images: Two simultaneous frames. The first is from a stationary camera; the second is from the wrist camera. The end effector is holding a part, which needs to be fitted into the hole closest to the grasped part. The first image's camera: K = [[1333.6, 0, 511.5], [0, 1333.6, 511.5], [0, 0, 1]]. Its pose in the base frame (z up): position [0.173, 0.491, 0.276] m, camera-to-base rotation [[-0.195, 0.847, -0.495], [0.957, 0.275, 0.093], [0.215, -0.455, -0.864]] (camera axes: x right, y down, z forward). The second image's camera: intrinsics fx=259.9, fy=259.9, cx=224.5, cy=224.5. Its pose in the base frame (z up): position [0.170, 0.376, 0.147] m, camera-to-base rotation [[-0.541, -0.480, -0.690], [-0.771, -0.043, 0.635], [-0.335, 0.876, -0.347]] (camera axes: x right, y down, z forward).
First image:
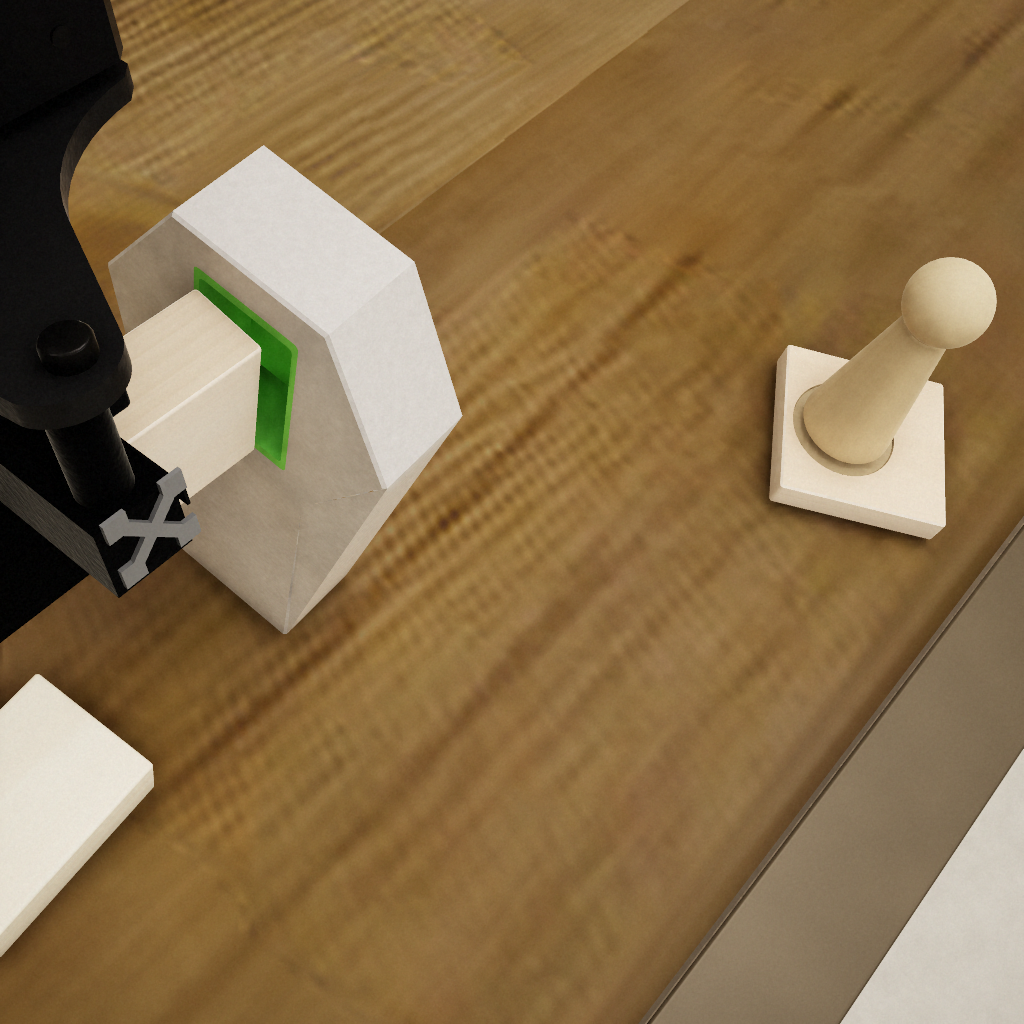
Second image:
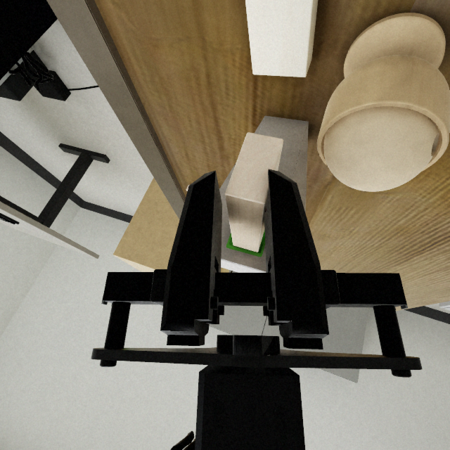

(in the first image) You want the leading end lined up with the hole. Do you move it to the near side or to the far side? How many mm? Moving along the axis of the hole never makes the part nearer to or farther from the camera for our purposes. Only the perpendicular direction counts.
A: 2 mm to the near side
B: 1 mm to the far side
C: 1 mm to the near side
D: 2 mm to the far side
D
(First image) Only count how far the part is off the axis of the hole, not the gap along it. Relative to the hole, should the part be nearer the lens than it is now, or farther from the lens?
Farther
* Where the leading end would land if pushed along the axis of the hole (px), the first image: [238, 362]
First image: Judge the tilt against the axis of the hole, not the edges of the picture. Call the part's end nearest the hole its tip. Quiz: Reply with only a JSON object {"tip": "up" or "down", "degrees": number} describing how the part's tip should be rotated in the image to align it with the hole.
{"tip": "up", "degrees": 4}
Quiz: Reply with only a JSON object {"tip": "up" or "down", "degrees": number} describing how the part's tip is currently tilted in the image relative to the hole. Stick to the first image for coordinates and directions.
{"tip": "down", "degrees": 4}
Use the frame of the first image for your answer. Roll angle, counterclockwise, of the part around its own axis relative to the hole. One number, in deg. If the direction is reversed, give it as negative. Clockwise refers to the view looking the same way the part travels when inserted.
1
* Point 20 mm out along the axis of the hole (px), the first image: [153, 449]
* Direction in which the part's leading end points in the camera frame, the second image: [0.08, 0.38, 0.92]
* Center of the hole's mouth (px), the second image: [252, 223]
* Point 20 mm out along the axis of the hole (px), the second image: [250, 207]
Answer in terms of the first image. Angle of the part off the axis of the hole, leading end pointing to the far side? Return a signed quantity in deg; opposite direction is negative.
-1
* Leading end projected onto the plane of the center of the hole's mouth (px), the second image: [252, 227]
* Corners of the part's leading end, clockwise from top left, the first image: [196, 285], [263, 347], [256, 449], [196, 394]
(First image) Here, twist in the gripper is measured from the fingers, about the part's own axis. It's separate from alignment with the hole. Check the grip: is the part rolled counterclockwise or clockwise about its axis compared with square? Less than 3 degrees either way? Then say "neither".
Clockwise
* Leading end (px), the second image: [252, 225]
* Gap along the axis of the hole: 3 mm
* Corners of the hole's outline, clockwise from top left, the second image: [245, 195], [275, 202], [260, 253], [228, 244]
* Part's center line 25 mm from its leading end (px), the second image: [253, 206]
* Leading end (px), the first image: [227, 372]
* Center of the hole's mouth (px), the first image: [242, 375]
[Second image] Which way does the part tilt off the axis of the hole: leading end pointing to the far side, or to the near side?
Far side
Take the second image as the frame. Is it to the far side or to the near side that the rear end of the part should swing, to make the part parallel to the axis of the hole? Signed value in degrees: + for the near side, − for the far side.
-2
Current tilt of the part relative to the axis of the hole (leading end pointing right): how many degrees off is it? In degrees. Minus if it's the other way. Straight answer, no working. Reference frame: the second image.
-3
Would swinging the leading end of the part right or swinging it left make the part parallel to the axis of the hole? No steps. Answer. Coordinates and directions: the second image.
Right
